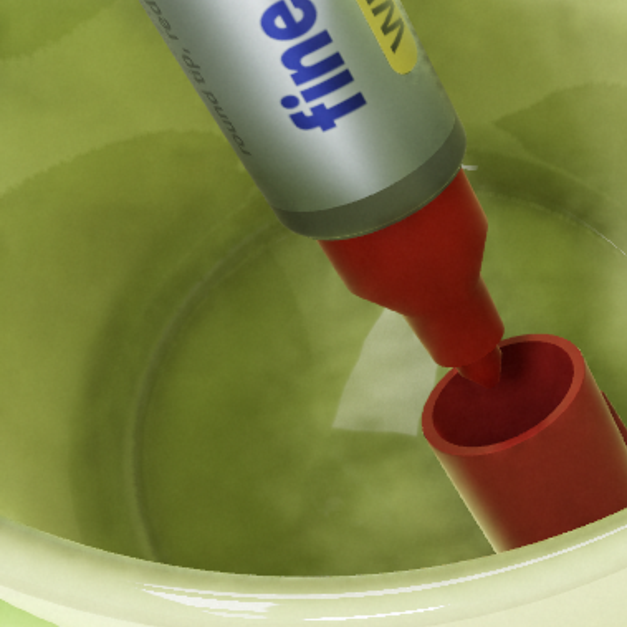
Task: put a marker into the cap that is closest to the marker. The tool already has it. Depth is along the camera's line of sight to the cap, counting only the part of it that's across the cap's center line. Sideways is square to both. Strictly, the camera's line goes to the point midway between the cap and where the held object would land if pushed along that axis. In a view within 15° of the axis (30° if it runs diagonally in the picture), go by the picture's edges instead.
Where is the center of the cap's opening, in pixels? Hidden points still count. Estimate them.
[502, 391]

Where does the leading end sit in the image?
[493, 384]

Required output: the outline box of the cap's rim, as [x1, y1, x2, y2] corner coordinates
[431, 340, 573, 446]

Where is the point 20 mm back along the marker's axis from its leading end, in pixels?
[408, 234]

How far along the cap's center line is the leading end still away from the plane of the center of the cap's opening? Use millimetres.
1.3 mm

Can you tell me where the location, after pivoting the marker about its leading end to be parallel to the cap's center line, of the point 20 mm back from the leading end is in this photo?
[409, 232]

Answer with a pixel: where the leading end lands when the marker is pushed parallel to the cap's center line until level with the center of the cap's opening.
[497, 393]

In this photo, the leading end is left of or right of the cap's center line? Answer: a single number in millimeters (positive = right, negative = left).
-0.5
